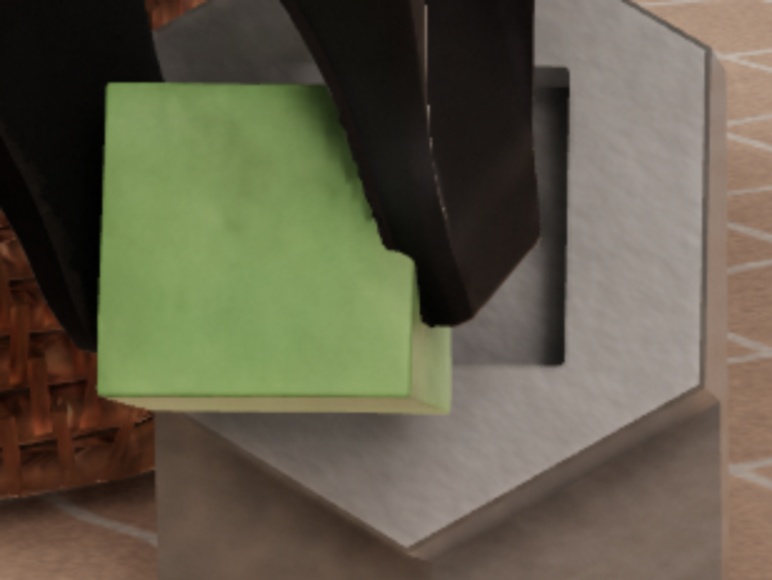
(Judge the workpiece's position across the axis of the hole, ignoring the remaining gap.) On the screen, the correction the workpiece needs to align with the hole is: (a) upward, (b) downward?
(a) upward

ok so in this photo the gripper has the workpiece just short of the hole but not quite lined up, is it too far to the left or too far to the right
too far to the left
